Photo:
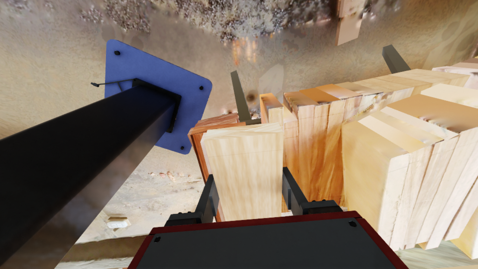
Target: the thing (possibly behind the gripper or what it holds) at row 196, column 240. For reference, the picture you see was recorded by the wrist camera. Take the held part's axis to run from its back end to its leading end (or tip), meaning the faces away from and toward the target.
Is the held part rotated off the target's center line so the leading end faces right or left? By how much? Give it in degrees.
Right, 1°
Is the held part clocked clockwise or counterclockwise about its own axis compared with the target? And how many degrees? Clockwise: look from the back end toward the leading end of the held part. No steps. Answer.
Counterclockwise, 1°
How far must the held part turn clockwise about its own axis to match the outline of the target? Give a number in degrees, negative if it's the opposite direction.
1
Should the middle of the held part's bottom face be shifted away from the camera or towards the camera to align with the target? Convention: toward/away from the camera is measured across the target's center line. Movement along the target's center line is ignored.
Away
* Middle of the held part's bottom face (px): (250, 190)
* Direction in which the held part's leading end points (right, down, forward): [-0.01, -0.50, 0.87]
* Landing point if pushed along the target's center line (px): (249, 185)
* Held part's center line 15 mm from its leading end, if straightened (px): (251, 200)
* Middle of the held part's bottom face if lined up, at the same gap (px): (240, 201)
